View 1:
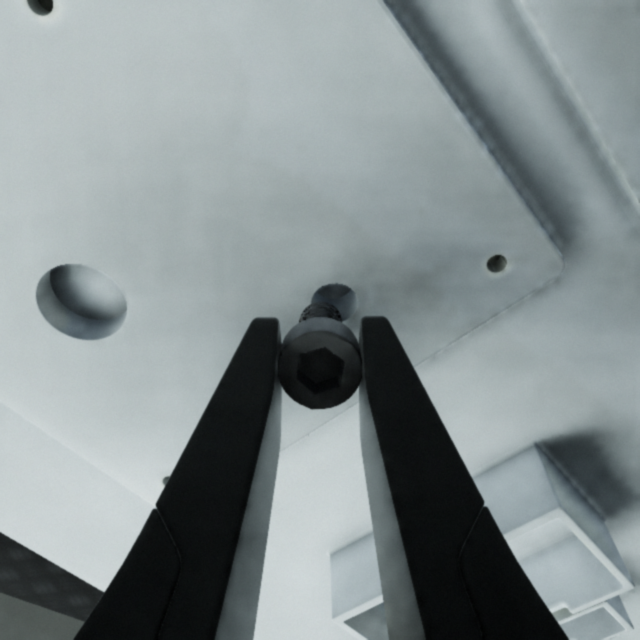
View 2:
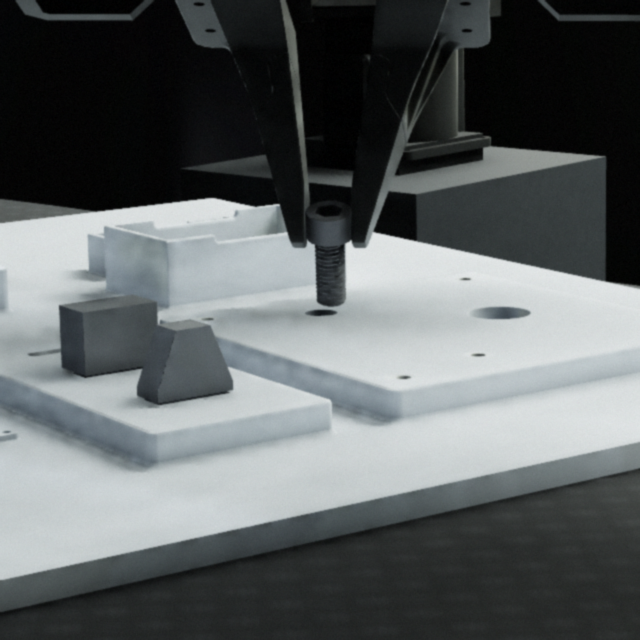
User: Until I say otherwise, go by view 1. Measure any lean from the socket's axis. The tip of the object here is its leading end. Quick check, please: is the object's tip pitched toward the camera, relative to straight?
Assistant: No
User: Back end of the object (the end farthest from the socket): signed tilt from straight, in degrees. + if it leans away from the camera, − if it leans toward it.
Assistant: -18°
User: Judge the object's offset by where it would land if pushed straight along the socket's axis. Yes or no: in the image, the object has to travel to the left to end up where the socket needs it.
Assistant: No
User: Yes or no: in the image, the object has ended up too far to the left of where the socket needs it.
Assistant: Yes
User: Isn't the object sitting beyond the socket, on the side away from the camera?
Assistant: Yes
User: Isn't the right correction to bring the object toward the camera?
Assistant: Yes
